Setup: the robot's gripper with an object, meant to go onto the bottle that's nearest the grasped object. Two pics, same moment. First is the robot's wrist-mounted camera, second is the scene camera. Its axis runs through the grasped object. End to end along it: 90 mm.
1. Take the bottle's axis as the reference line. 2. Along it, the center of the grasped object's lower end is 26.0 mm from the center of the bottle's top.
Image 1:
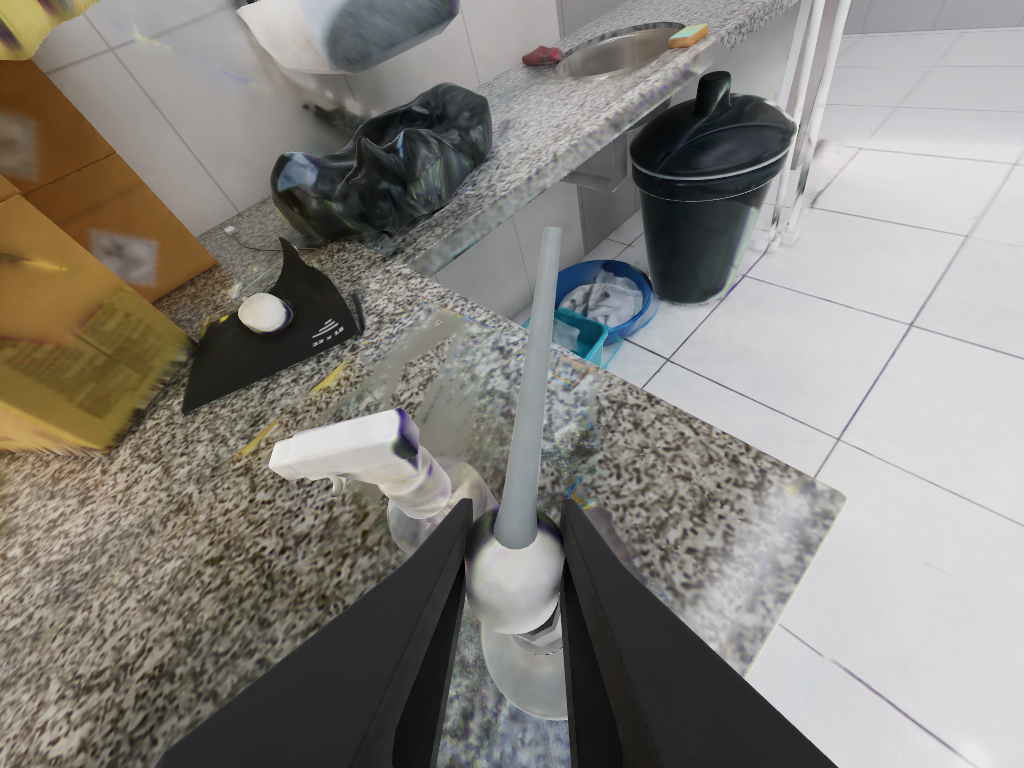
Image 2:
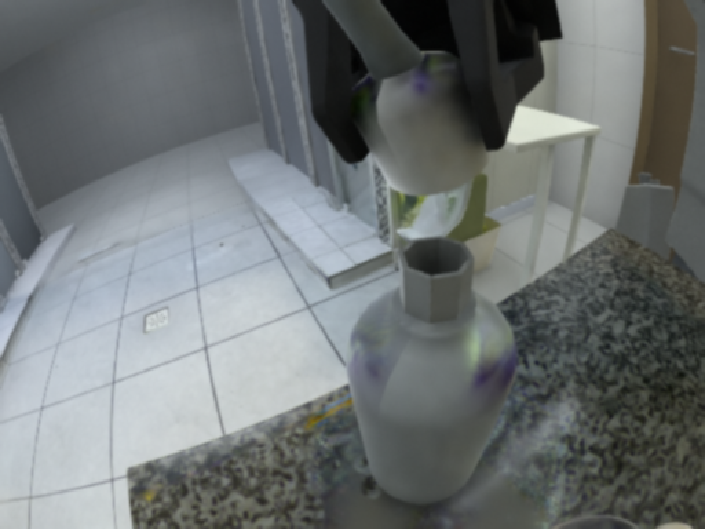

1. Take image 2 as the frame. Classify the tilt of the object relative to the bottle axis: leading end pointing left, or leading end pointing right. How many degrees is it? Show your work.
Leading end at (436, 157)
30 mm back along its center line: (381, 32)
If it were straight, that would be at (427, 20)
The difference has a component of 44.2 px left
At about 5.31 px/mm, that's 44.2 / 5.31 = 8.3 mm
Its tail end leans asin(8.3 / 30) = 16° that way, so its leading end points right
=> 16° right

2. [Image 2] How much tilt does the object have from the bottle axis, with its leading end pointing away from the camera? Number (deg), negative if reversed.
18

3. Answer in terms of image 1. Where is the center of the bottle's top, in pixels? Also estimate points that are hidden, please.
(531, 604)

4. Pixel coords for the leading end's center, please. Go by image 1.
(512, 585)

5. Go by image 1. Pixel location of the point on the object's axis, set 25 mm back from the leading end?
(515, 525)

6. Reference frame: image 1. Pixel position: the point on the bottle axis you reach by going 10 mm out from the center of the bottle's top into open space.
(525, 597)

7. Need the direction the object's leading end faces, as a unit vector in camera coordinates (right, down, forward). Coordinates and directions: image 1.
[-0.03, 0.85, 0.53]

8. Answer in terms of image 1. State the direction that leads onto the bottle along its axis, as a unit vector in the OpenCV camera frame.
[0.23, 0.62, 0.75]

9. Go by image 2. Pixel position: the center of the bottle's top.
(435, 255)

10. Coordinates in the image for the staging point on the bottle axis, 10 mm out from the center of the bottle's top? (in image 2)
(436, 221)

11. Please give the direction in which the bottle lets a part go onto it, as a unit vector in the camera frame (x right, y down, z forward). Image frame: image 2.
[0.12, 0.81, 0.57]

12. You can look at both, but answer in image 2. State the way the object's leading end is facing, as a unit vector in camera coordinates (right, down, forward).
[0.44, 0.58, 0.68]

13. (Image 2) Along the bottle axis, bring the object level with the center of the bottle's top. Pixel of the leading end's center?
(437, 254)

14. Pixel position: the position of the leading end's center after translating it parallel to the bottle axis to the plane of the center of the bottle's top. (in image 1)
(531, 605)
